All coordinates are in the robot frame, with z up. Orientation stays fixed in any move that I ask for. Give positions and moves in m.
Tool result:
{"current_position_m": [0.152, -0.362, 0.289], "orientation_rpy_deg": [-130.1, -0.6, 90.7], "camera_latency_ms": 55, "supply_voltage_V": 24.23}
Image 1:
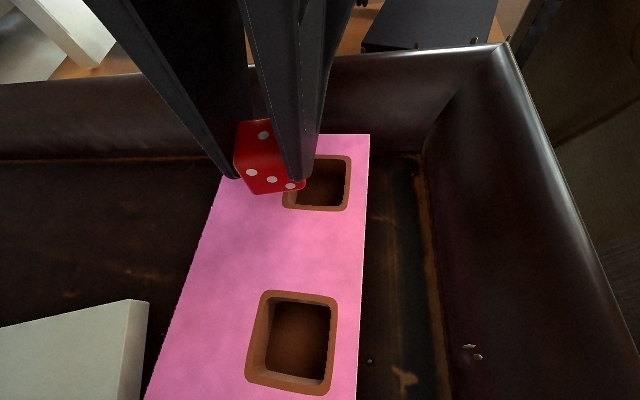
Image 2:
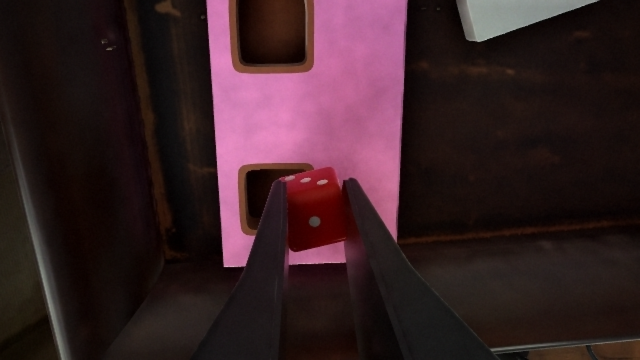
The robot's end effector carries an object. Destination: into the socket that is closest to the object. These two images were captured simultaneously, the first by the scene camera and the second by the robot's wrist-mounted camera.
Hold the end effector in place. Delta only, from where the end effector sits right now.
[0.000, 0.000, 0.000]

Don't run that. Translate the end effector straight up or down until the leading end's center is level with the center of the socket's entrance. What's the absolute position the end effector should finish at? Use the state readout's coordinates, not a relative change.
[0.152, -0.362, 0.279]
